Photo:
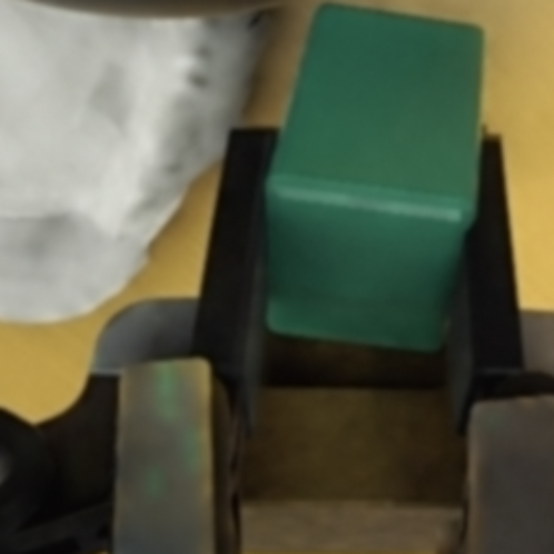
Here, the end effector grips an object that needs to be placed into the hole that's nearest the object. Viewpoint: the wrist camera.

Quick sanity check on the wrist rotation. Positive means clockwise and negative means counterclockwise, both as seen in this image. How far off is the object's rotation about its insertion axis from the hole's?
4°

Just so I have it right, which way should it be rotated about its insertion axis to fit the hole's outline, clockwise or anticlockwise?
Anticlockwise

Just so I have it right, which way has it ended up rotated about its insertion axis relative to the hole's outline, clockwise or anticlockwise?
Clockwise

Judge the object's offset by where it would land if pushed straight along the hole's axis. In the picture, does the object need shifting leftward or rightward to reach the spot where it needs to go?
It needs shifting leftward.

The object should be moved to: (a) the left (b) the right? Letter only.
a

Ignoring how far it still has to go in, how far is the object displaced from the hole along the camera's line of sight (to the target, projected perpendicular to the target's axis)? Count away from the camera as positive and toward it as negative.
+1.4 mm

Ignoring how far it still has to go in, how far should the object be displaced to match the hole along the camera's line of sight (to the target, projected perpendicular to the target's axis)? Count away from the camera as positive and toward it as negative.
-1.4 mm

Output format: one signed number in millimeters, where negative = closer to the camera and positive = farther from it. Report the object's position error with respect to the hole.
1.4

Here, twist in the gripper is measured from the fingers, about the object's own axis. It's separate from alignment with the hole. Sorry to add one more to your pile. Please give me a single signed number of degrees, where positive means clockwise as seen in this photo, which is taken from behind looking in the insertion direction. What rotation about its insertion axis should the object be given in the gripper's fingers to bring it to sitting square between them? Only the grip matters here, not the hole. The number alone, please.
-6

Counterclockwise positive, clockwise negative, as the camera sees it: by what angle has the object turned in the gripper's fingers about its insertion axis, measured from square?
-6°

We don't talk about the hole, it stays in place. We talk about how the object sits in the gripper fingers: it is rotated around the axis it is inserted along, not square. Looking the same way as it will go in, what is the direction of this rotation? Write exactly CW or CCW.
CW

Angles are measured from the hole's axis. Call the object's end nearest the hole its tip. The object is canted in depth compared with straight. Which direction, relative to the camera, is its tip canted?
Toward the camera

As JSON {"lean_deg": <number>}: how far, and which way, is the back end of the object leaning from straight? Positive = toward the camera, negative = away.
{"lean_deg": -4}

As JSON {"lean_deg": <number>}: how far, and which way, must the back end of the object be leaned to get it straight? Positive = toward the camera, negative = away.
{"lean_deg": 4}

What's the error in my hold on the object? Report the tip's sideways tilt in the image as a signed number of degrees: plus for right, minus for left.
-6°

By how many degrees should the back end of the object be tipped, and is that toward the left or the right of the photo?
6°, toward the left.

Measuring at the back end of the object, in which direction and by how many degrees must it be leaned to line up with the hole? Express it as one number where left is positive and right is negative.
+6°
